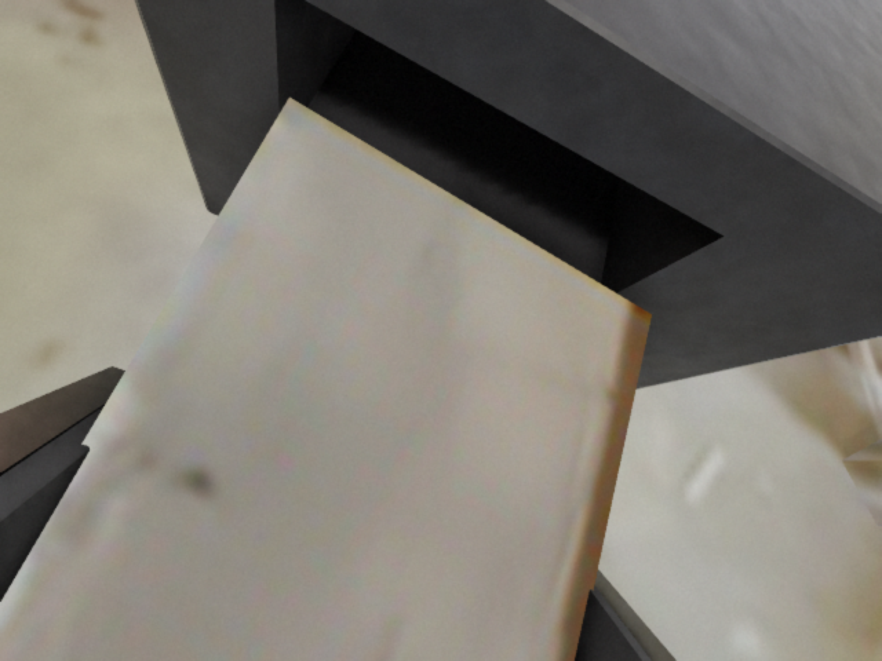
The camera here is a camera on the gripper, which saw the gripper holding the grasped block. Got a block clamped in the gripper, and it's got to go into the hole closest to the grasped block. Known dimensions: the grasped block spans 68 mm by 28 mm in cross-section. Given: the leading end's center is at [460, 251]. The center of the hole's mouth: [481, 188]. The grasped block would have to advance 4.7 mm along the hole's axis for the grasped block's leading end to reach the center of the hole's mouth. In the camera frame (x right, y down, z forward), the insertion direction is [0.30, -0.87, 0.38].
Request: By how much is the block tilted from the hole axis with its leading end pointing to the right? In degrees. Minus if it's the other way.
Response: 1
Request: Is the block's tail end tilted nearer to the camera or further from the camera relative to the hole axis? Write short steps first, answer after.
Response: If it were straight, the block would be seen about 56° from end-on
It's seen about 62° from end-on
Its tail end leans 62 - 56 = 6° further from the camera, so its leading end points nearer to the camera
Answer: further
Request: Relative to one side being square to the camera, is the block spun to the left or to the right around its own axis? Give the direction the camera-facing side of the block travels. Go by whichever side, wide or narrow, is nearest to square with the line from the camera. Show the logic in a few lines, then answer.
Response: Across its leading end, its midline runs from [284, 153] to [596, 326]
Square to the camera, that would run from [289, 185] to [627, 315]
So it's rolled about 16° to the right
Answer: right
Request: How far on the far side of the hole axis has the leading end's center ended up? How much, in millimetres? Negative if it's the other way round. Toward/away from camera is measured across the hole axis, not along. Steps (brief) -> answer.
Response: Leading end at [460, 251], hole at [481, 188]
Gap along the axis ≈ 4.7 mm
Pushed straight in, it lands at [467, 231]
Its miss has a component of 44.9 px further from the camera
Scale that way ≈ 3.66 px/mm
Offset = 44.9 / 3.66 = 12.3 mm
Answer: 12.3
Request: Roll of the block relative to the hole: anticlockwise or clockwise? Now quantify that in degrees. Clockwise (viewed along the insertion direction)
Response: 7 deg clockwise
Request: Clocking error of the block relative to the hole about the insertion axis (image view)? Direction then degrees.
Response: CW 7 deg
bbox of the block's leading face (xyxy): [281, 97, 651, 336]
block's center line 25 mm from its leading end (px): [413, 374]
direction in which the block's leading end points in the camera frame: [0.33, -0.90, 0.29]
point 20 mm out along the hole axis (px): [446, 290]
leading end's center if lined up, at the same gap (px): [474, 210]
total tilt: 6 deg
